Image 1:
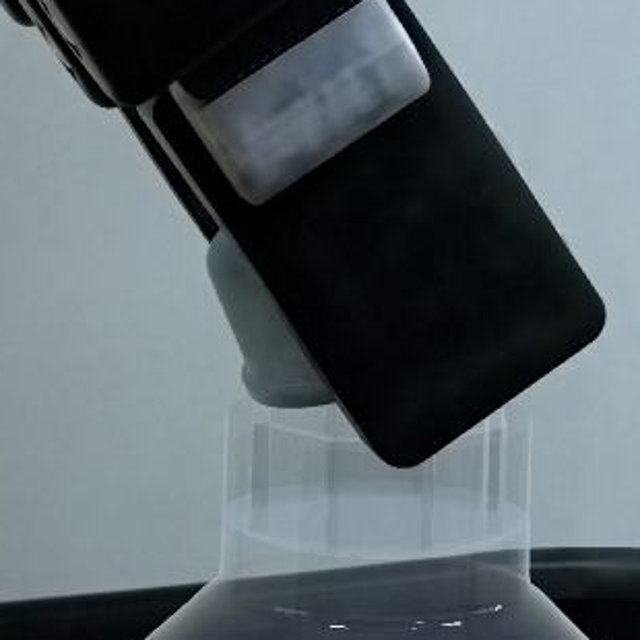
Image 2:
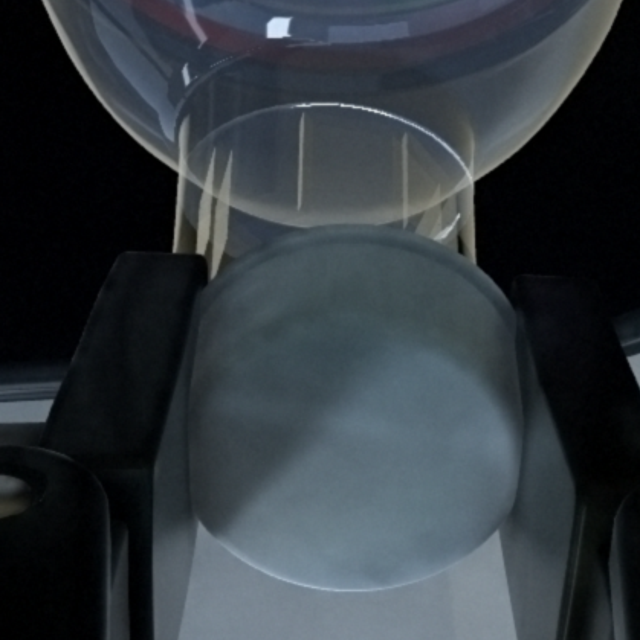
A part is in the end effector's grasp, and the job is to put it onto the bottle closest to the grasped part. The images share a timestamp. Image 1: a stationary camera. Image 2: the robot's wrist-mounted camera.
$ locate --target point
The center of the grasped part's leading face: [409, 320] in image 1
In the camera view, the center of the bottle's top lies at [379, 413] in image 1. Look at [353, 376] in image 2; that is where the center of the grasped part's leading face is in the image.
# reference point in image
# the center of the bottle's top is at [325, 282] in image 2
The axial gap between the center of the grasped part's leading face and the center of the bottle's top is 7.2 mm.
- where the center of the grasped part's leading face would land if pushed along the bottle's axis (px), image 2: [354, 303]
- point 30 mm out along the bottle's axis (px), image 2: [318, 627]
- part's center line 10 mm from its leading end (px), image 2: [352, 451]

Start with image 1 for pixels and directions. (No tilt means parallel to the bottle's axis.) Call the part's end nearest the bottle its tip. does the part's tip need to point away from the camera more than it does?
no
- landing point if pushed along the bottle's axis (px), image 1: [407, 405]

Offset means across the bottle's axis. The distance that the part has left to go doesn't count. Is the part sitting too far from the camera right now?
Yes

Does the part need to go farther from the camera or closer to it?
Closer to the camera, by 3 mm.

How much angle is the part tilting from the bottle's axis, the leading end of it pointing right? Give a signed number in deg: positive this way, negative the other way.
+25

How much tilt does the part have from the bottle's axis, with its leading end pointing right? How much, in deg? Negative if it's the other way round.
+25
